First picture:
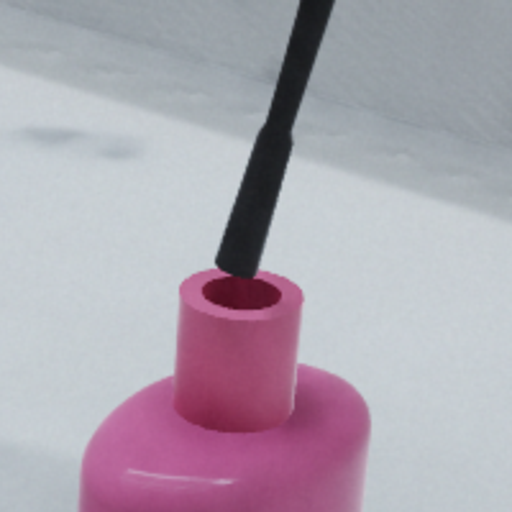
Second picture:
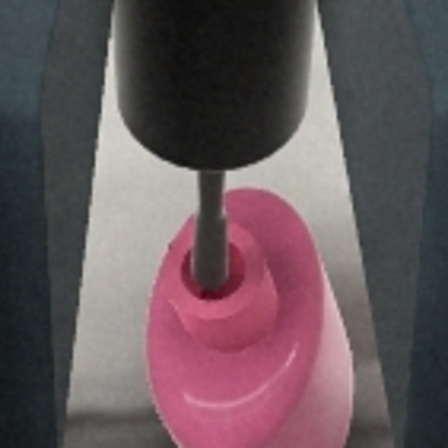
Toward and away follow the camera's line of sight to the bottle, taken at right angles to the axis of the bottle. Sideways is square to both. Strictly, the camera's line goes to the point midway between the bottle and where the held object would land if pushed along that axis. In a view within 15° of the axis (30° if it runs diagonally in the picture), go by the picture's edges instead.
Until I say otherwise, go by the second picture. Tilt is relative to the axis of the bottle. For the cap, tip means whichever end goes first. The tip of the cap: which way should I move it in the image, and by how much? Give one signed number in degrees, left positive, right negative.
-12°

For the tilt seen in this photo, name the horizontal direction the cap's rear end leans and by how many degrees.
Right, 12°

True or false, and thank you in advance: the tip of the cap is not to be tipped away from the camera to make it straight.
False

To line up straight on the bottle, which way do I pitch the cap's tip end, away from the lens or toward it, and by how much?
Away from the lens, 2°

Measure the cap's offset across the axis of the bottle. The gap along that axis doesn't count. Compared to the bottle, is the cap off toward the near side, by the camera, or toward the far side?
Toward the near side, 1.5 mm.

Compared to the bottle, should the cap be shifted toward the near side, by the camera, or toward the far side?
Toward the far side, 1.5 mm.
